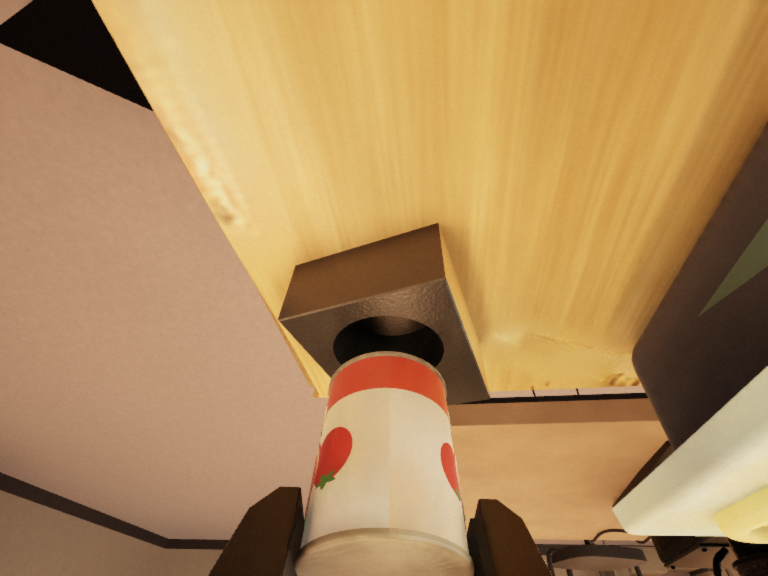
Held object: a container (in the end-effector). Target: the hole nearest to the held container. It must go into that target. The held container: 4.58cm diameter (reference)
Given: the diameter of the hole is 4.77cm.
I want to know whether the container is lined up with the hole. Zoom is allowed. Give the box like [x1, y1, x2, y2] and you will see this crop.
[240, 186, 630, 576]
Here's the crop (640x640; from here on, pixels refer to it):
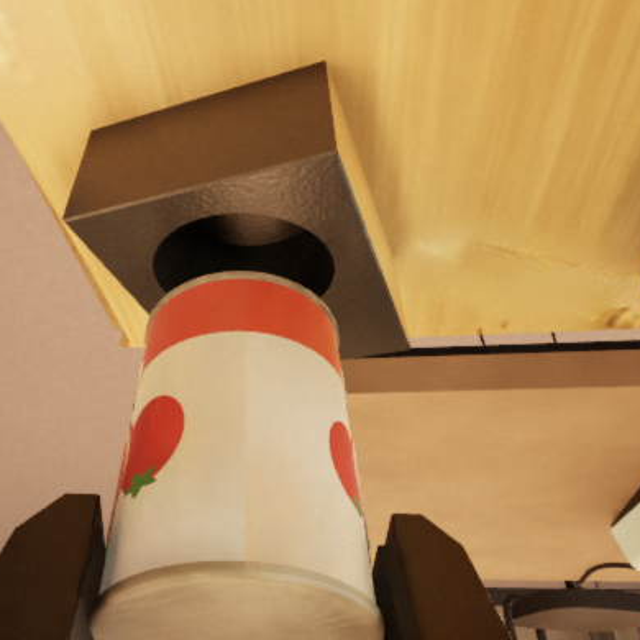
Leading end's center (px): (241, 339)
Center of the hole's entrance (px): (243, 272)
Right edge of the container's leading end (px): (337, 342)
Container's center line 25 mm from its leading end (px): (239, 438)
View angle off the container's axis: 50°
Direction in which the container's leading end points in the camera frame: [0.02, -0.56, 0.83]
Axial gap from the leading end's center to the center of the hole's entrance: 19.4 mm
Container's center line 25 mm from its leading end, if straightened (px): (238, 448)
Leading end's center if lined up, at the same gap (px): (241, 340)
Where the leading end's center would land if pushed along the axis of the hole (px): (243, 272)
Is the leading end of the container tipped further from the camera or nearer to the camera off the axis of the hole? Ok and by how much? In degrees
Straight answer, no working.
11° further
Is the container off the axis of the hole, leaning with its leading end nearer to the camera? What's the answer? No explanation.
No
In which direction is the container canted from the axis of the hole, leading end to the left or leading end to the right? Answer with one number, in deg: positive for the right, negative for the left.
-1
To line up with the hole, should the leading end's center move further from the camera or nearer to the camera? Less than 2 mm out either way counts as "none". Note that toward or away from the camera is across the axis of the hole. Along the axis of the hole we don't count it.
none
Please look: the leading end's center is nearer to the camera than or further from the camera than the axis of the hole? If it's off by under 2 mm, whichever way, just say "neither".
neither
